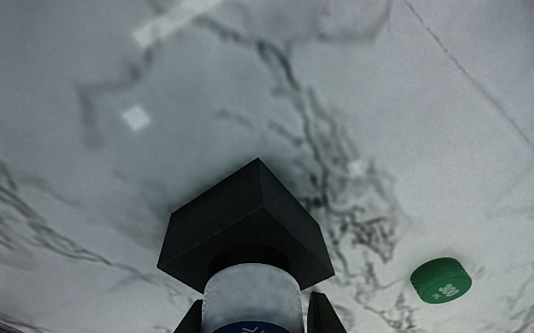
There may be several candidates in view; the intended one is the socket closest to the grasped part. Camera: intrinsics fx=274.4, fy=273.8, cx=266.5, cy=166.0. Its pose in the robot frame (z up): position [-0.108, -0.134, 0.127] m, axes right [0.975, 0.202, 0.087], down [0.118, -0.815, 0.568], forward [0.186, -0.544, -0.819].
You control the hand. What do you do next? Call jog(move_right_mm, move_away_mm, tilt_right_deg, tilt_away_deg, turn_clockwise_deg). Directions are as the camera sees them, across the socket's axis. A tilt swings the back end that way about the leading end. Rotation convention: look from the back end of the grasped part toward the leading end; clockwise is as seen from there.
jog(-0.6, 8.6, 4, 4, 0)
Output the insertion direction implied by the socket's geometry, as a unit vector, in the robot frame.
[0.00, 0.00, -1.00]
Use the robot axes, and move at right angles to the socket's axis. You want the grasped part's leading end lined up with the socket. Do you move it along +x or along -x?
+x
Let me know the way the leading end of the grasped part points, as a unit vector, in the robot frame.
[0.08, -0.05, -1.00]
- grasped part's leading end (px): (252, 294)
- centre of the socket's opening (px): (249, 272)
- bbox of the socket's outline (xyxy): [207, 244, 291, 295]
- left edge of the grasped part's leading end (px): (204, 295)
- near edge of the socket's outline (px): (248, 244)
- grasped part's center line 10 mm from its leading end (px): (251, 326)
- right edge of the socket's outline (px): (291, 269)
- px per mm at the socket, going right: 2.6
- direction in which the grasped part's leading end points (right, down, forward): [-0.02, -0.52, 0.86]
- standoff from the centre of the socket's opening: 14 mm
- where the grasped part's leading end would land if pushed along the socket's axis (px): (250, 257)
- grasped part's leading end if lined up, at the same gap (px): (251, 308)
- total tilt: 5°
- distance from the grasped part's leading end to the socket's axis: 9 mm
